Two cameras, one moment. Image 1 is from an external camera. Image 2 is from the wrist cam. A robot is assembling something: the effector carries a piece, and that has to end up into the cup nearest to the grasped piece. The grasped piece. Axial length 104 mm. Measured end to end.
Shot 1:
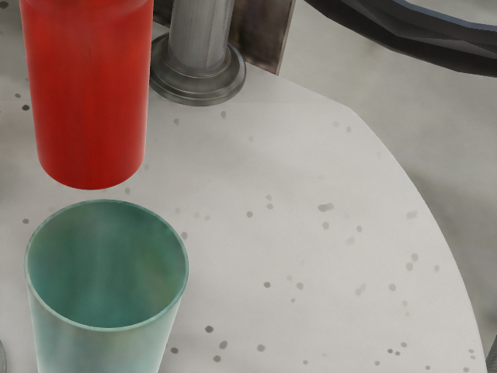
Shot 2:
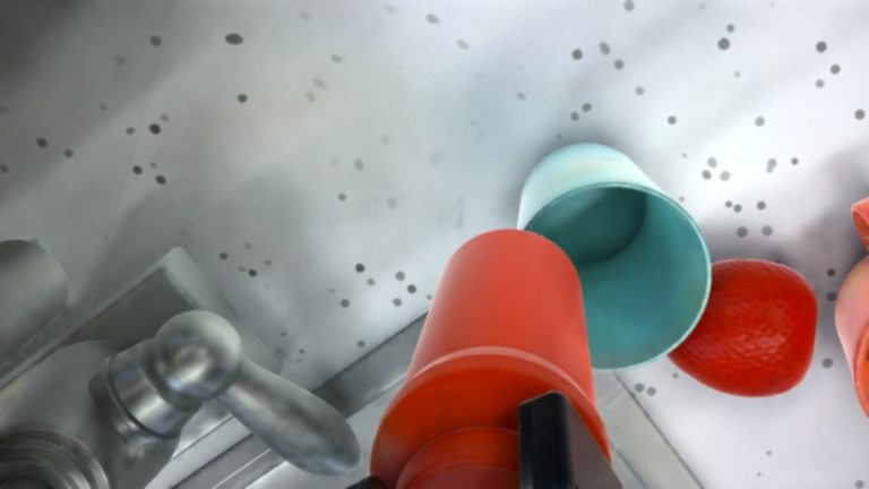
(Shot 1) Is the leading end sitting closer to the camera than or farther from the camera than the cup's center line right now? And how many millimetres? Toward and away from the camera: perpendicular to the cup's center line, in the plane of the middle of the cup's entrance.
23 mm farther
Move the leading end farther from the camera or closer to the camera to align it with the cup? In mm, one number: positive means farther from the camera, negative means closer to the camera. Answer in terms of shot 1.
-23
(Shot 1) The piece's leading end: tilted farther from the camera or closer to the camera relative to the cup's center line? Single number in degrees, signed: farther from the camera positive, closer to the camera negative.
-2
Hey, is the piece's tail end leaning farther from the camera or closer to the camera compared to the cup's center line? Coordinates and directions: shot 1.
farther
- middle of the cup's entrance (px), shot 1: (107, 261)
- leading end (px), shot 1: (91, 153)
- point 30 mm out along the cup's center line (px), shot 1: (113, 196)
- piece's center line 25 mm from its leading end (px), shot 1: (89, 90)
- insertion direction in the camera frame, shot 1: [-0.15, 0.65, 0.75]
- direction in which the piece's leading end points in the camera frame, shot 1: [-0.08, 0.68, 0.73]
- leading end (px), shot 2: (510, 293)
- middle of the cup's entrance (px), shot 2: (609, 280)
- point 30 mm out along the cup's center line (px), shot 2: (625, 328)
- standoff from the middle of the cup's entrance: 21 mm
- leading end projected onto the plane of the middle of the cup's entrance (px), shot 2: (508, 263)
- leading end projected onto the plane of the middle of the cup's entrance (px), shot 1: (88, 198)
